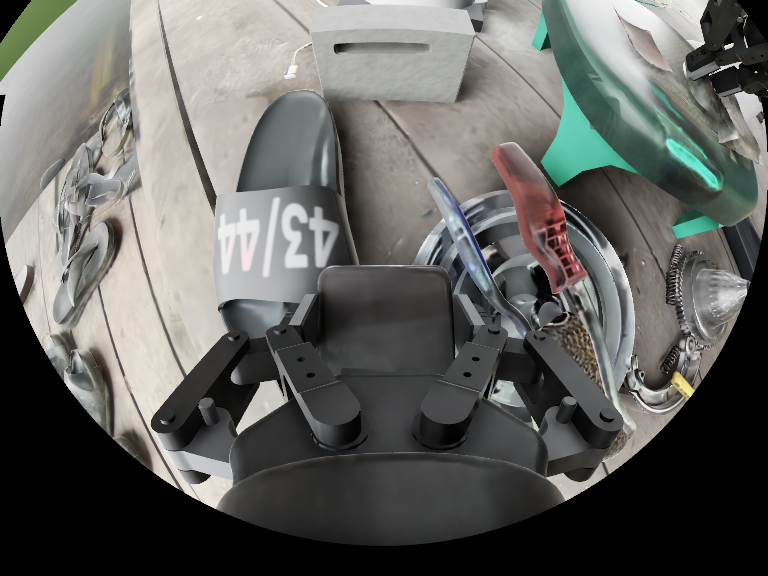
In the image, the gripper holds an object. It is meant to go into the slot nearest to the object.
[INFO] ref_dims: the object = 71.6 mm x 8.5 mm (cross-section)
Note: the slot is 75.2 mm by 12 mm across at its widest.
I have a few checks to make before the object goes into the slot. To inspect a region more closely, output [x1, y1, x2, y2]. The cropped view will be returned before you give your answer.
[70, 0, 540, 470]
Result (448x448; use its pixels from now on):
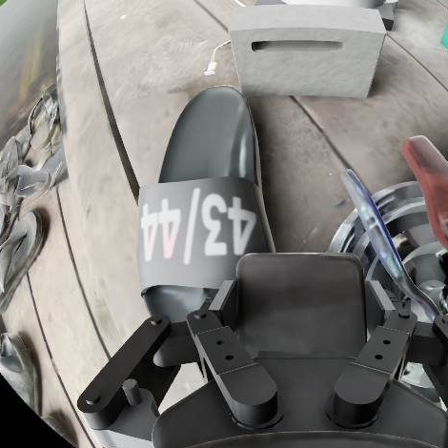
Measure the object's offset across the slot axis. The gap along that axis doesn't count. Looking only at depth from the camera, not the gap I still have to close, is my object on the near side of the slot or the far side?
It's on the far side.
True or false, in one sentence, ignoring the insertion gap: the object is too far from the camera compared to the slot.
True, it is too far from the camera.
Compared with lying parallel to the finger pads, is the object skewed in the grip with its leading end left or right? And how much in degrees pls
0 deg
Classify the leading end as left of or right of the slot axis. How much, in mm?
left, 0.2 mm
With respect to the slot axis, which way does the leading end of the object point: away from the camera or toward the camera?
away
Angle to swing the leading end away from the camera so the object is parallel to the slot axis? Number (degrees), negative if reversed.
-7
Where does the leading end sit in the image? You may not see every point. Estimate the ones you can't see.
(299, 253)
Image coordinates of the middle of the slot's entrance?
(298, 45)
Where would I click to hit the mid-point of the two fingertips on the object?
(301, 296)
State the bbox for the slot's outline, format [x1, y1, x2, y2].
[251, 40, 345, 52]
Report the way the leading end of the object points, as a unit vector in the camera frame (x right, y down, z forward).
[-0.01, -0.96, 0.28]
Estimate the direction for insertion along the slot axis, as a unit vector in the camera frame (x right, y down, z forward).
[-0.01, -0.99, 0.16]
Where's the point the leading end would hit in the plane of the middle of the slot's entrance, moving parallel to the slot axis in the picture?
(298, 51)
